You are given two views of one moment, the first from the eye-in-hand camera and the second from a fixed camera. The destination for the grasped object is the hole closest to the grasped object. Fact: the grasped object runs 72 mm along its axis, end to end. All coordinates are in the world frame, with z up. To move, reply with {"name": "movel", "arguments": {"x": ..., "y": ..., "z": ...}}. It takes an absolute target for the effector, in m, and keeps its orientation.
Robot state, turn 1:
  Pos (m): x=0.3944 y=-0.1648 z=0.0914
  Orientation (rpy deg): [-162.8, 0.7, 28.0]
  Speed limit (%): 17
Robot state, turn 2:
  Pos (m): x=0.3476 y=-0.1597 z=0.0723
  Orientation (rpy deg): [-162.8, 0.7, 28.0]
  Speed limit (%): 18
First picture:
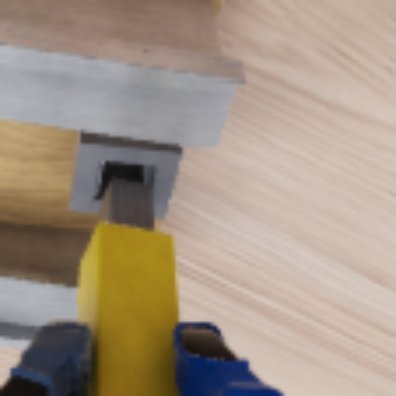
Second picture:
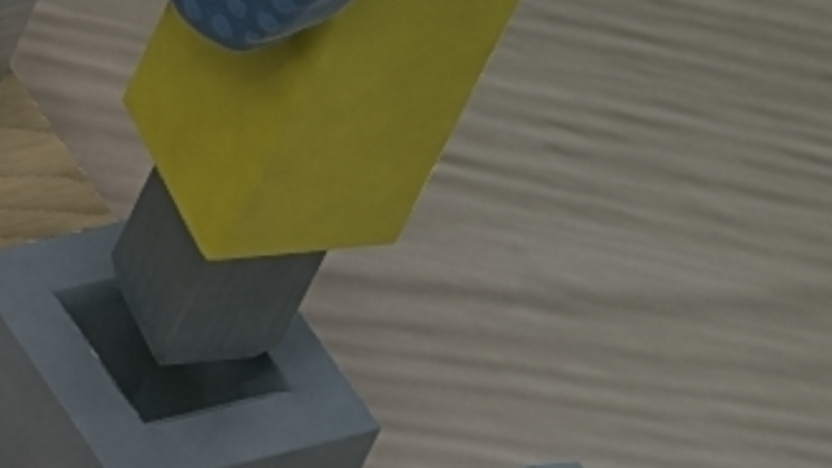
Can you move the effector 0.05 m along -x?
{"name": "movel", "arguments": {"x": 0.2976, "y": -0.1597, "z": 0.0723}}
